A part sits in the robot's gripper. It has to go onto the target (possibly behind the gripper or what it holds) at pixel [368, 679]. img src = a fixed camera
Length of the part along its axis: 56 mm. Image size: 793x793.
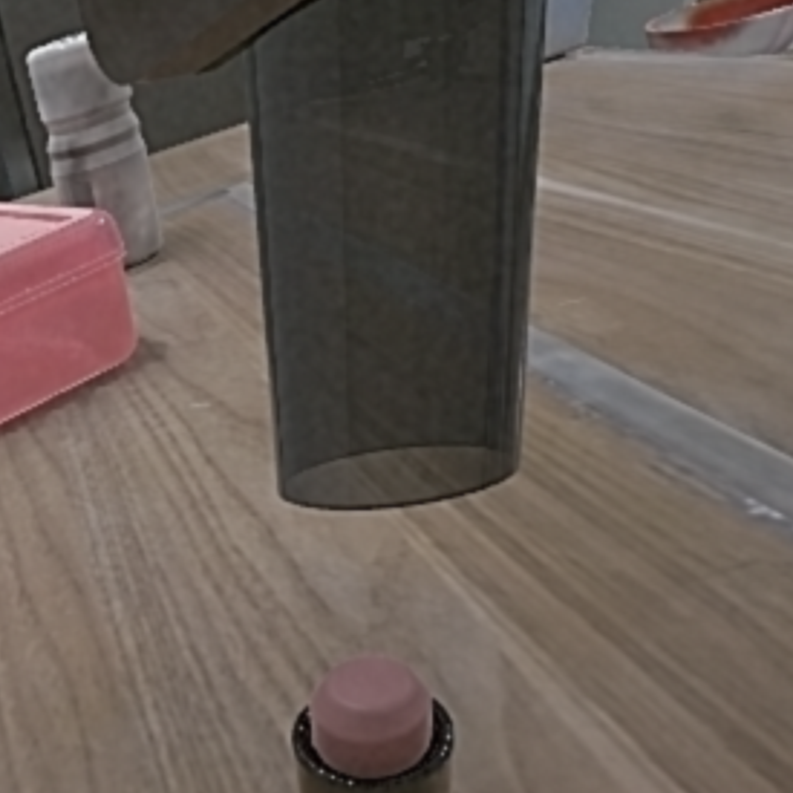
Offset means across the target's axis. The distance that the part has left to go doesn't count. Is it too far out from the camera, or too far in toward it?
Too far out from the camera, 2.4 mm.
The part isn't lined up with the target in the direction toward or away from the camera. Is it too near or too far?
Too far
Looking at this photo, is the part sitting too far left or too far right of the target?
It's sitting too far right.
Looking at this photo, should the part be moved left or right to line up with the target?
It should be moved left.
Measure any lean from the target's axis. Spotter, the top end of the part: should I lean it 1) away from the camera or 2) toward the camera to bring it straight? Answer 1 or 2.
2
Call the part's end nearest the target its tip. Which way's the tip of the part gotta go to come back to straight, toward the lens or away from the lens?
Away
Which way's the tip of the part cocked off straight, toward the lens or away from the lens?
Toward
